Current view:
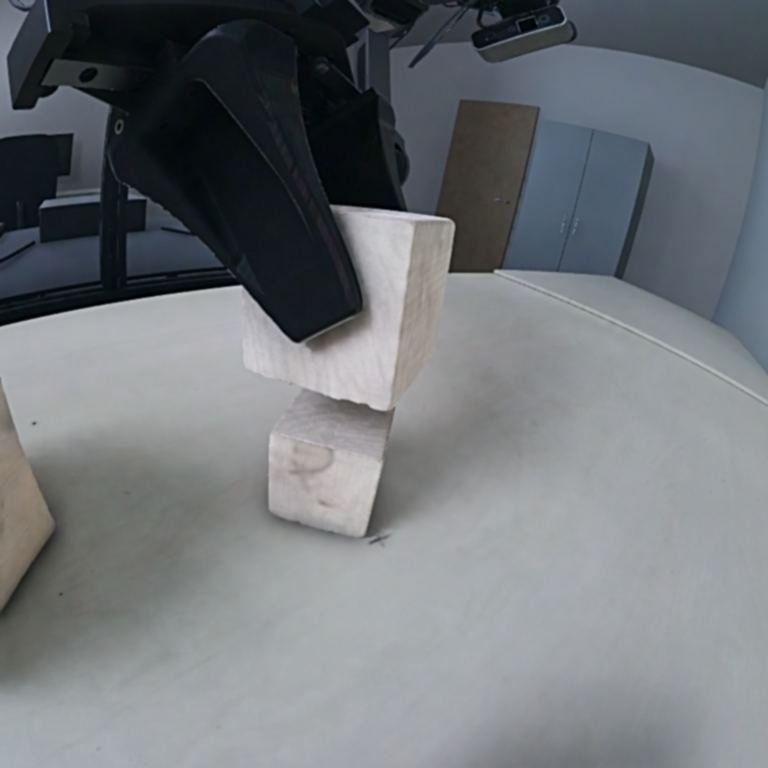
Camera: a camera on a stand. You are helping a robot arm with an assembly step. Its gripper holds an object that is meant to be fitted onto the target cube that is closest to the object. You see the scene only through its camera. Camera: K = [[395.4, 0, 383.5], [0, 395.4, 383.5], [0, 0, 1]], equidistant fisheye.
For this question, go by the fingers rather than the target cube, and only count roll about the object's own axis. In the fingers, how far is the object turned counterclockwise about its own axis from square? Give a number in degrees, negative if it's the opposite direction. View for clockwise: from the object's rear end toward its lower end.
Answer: -1.0
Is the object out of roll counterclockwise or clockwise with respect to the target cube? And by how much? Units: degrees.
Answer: Clockwise, 13.1°
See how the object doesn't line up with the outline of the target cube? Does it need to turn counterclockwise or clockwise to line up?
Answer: counterclockwise
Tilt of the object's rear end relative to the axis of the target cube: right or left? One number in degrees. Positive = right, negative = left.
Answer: -4.5
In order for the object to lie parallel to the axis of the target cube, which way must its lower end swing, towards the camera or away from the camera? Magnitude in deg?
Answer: Away, 1.3°
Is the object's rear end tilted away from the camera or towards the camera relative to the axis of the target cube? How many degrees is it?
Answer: Away, 1.3°
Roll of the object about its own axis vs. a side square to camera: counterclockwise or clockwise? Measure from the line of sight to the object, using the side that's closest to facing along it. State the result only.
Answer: Clockwise
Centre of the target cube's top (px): [339, 415]
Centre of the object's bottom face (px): [346, 361]
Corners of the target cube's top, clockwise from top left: [304, 380], [397, 402], [384, 460], [269, 431]
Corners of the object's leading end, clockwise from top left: [242, 370], [319, 326], [435, 354], [389, 414]
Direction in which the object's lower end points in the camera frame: [-0.11, 0.89, 0.45]
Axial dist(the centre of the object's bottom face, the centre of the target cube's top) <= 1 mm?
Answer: No
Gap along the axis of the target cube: 21.7 mm
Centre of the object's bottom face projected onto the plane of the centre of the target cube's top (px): [338, 415]
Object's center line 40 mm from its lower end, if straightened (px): [367, 242]
